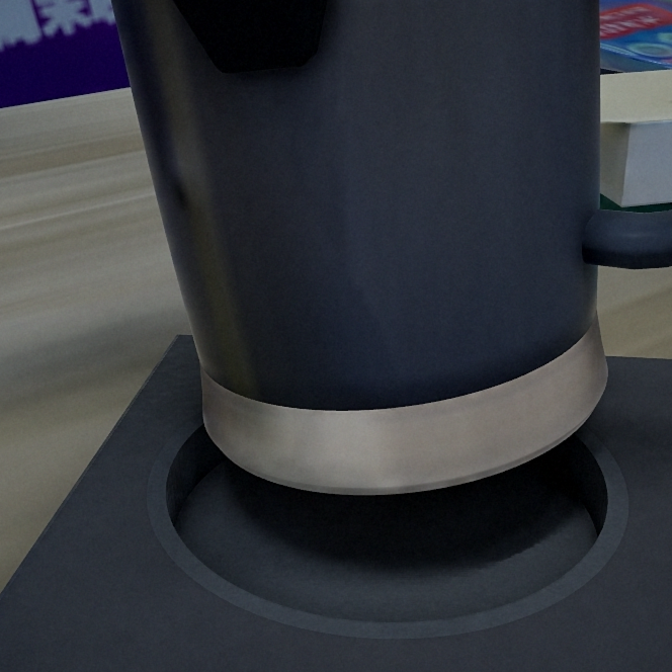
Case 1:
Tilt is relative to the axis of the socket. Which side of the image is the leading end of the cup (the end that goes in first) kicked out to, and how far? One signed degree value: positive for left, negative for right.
-8°
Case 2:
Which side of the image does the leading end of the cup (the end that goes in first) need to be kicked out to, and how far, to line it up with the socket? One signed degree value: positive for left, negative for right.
8°
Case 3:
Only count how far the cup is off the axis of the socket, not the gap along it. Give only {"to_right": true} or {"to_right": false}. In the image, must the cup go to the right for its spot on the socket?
{"to_right": false}
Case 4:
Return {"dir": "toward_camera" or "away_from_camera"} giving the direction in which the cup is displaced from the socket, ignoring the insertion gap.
{"dir": "away_from_camera"}
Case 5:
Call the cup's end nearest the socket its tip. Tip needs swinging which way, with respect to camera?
Away from the camera.
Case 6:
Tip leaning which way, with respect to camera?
Toward the camera.
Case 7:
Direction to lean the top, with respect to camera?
Toward the camera.
